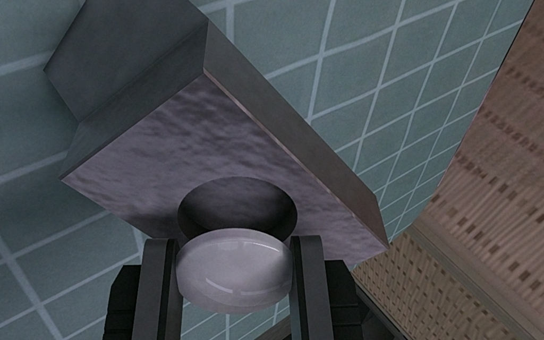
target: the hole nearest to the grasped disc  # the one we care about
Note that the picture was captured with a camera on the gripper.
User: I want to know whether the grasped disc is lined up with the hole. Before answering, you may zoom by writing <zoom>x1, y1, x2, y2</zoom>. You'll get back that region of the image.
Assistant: <zoom>140, 110, 370, 340</zoom>
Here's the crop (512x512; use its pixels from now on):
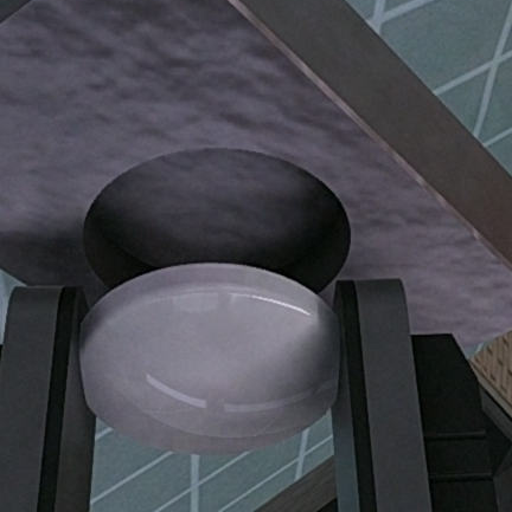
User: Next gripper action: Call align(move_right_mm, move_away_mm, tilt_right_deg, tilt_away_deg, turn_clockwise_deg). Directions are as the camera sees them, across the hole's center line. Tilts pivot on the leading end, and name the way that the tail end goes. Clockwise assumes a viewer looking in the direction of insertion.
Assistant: align(0.5, -5.8, 0, 4, 0)
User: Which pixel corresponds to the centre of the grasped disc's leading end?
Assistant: [212, 319]
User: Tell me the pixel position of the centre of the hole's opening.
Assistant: [217, 243]
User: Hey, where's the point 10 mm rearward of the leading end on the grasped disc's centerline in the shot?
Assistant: [211, 392]
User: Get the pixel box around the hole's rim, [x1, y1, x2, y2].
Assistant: [82, 148, 349, 323]
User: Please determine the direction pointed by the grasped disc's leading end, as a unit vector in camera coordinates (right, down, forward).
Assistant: [-0.04, -0.64, 0.77]
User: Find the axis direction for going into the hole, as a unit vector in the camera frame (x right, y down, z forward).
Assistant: [-0.04, -0.69, 0.73]
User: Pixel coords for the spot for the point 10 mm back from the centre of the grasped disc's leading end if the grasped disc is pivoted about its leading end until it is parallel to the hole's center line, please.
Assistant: [211, 396]
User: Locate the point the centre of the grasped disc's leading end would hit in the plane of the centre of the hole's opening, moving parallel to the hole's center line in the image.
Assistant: [213, 275]
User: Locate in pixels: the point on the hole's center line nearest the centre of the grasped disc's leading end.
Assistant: [217, 287]
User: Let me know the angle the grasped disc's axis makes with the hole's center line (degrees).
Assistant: 4°
